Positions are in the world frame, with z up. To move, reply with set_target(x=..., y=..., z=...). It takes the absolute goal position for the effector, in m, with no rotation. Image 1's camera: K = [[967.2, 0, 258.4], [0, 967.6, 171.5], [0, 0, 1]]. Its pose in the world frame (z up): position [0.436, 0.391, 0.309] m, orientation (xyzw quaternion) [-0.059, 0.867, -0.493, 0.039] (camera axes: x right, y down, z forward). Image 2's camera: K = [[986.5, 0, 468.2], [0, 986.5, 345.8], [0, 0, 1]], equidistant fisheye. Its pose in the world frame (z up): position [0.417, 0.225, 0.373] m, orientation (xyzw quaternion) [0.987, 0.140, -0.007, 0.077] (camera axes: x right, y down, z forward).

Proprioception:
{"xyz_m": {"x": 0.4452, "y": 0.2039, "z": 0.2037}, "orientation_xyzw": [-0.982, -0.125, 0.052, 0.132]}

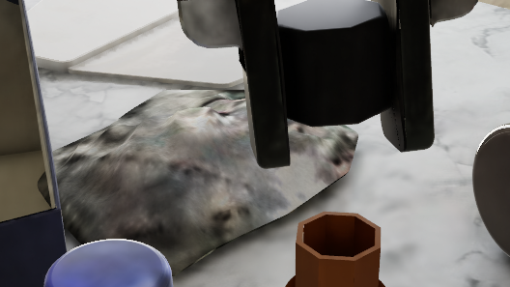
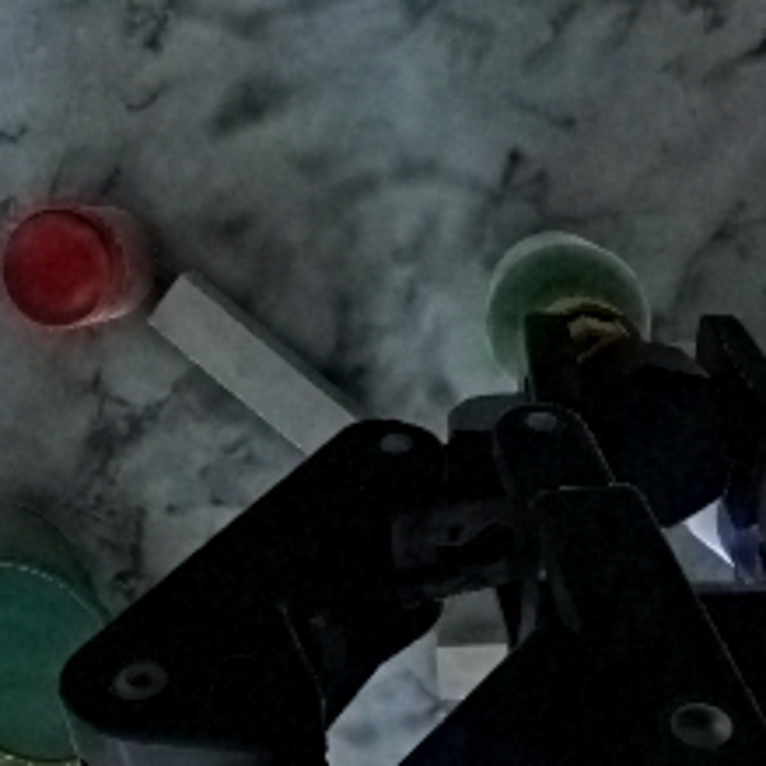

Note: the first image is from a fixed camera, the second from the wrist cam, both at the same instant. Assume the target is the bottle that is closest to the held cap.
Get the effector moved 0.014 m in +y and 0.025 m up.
set_target(x=0.4452, y=0.2179, z=0.2287)
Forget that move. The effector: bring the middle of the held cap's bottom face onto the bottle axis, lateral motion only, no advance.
set_target(x=0.4432, y=0.2018, z=0.2037)
